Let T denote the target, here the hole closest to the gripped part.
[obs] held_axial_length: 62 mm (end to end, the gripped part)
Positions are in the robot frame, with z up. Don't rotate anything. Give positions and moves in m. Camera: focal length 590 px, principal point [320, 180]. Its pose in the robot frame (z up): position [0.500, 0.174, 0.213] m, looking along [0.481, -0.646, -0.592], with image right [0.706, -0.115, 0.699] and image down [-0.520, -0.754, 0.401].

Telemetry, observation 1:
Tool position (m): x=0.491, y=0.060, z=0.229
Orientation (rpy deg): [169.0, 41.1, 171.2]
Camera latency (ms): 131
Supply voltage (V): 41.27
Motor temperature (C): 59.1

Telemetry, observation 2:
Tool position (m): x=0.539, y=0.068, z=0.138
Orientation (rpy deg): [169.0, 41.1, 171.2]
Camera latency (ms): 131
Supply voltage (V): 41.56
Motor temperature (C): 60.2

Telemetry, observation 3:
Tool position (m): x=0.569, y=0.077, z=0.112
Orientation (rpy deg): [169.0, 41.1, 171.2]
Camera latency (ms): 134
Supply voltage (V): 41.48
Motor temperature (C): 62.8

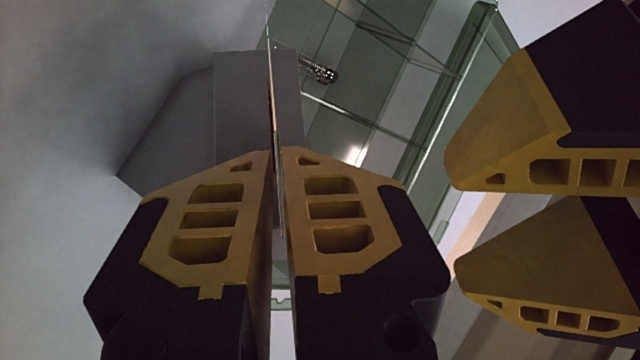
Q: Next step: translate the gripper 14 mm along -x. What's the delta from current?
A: x=-0.014, y=0.000, z=0.000
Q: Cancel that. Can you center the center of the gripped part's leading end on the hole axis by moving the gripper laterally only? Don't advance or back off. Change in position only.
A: x=0.015, y=0.009, z=-0.017
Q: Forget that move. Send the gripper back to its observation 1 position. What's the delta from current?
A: x=-0.078, y=-0.017, z=0.117
